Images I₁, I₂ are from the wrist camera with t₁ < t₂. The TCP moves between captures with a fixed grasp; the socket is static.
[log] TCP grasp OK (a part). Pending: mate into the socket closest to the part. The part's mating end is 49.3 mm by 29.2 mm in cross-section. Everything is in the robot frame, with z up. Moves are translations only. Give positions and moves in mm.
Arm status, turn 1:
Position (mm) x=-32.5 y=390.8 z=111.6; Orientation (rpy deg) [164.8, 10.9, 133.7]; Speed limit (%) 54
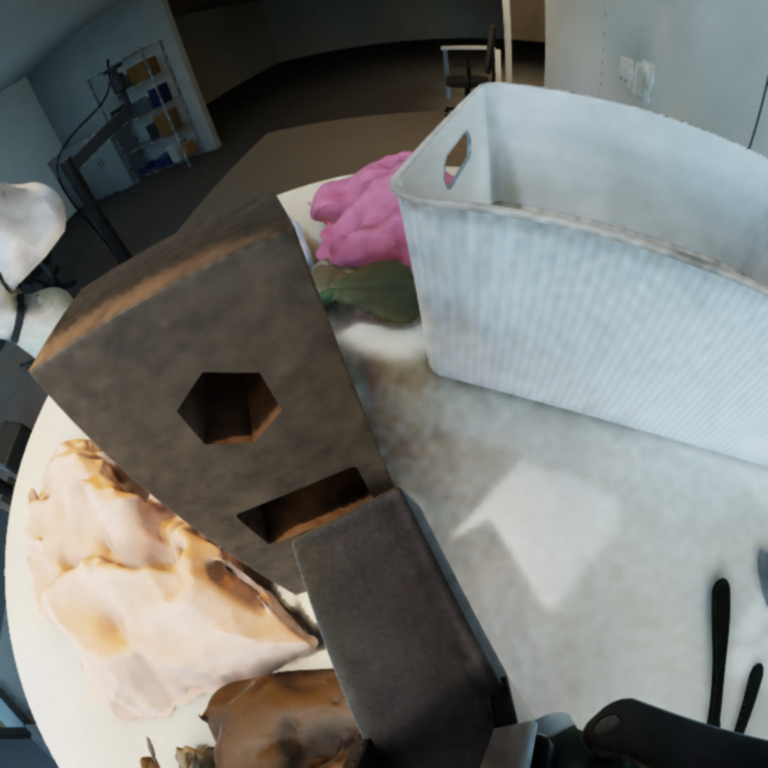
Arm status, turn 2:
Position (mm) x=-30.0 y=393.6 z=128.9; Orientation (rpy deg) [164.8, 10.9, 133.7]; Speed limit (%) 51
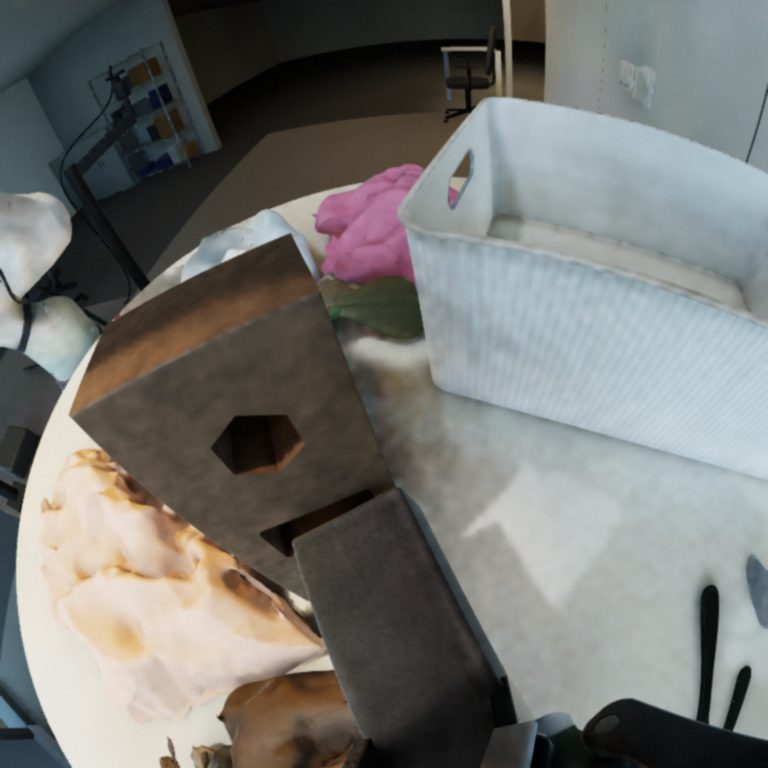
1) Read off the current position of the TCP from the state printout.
x=-30.0 y=393.6 z=128.9
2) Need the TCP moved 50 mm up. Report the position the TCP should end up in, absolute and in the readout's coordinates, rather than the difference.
x=-30.0 y=393.6 z=178.9
